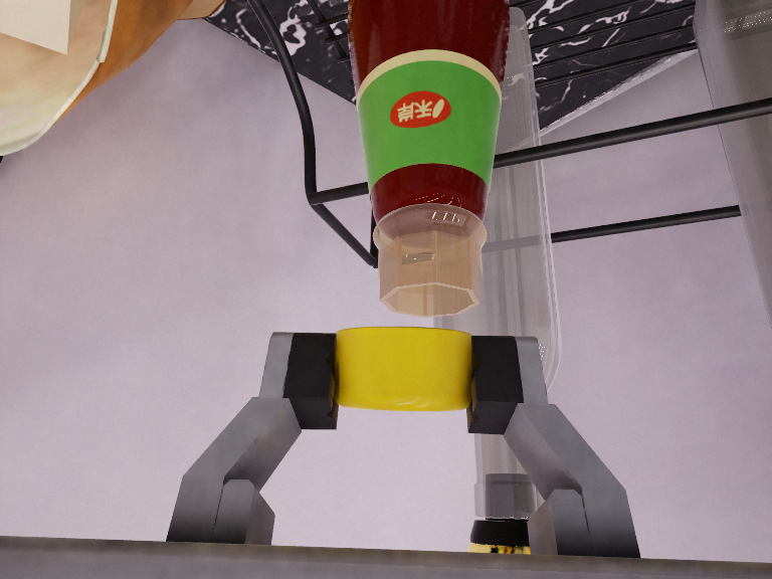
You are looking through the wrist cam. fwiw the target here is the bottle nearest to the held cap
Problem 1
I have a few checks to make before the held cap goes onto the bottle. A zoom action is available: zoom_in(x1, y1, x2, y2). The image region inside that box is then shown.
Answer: zoom_in(200, 200, 510, 510)
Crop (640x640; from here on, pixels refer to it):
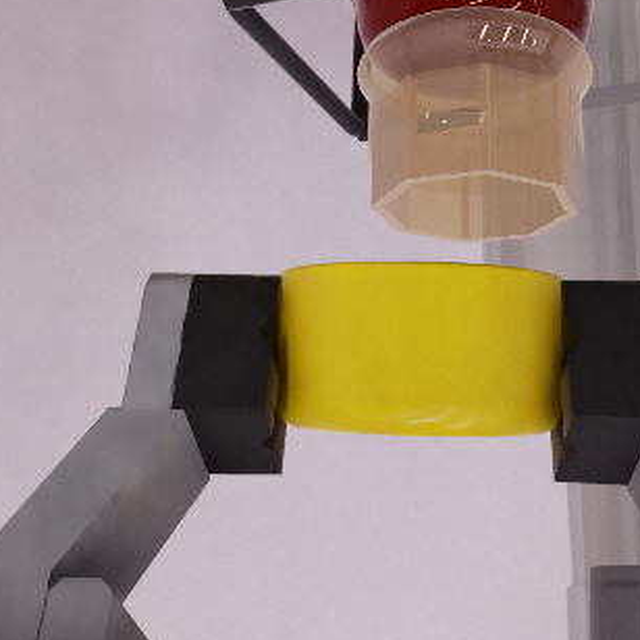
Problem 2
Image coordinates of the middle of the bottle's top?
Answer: (475, 209)
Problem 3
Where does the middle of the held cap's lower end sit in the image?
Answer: (421, 275)
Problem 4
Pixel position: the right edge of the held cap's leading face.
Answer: (561, 278)
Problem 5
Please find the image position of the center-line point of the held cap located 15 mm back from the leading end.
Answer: (418, 412)
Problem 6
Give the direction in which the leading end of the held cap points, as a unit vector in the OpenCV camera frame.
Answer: [0.02, -0.98, 0.18]
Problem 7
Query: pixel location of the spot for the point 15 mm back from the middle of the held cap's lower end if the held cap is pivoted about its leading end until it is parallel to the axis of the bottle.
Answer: (419, 410)
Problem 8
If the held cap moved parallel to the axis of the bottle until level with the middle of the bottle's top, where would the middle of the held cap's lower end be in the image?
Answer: (422, 178)
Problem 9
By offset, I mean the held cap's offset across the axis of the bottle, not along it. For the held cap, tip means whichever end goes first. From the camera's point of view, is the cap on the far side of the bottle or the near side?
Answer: The near side
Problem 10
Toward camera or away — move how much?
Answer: 10.1 mm away from the camera.
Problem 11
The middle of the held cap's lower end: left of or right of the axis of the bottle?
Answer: Left
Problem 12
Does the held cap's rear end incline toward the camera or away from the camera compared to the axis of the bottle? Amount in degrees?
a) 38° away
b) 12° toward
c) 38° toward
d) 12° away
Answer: d
